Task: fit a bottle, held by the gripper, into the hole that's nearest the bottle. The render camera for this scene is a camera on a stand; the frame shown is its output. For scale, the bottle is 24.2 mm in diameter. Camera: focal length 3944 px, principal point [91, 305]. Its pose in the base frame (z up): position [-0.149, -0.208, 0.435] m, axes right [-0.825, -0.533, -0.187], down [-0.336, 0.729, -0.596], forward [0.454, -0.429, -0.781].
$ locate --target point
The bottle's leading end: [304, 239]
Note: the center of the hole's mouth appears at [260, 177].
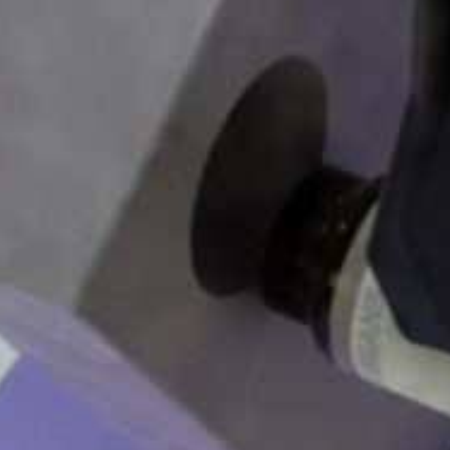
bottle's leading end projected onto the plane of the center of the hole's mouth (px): [282, 230]
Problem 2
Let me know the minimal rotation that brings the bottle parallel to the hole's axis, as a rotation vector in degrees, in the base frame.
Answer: [0, 1, 0]
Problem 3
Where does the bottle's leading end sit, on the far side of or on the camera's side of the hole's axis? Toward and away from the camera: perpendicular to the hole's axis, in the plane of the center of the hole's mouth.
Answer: far side
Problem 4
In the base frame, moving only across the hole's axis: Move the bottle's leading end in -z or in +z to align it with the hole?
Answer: +z
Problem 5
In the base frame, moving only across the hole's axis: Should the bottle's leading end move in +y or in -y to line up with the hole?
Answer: +y
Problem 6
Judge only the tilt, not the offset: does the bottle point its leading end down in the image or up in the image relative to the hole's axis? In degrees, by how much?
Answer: up, 1°
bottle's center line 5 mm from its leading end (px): [341, 254]
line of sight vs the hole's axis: 65°
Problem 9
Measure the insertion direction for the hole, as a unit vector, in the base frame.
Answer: [1.00, 0.00, 0.00]
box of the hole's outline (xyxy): [190, 55, 327, 298]
